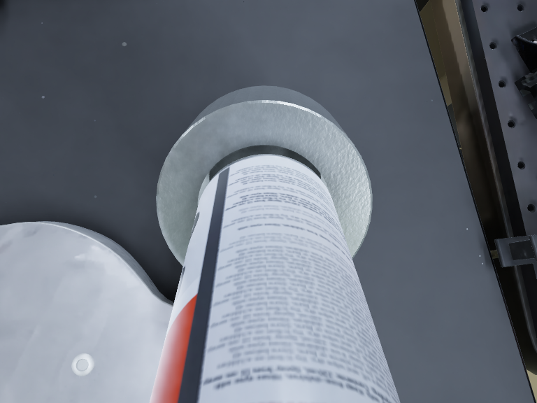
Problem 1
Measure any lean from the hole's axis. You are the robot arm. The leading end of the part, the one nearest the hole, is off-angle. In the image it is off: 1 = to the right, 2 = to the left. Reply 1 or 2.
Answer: 2

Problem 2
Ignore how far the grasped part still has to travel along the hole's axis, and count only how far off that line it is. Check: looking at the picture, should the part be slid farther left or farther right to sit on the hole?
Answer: Farther left

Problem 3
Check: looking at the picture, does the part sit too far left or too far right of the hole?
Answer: Too far right

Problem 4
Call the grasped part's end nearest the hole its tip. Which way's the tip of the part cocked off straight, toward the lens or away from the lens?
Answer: Toward

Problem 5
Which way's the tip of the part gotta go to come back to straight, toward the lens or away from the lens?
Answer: Away
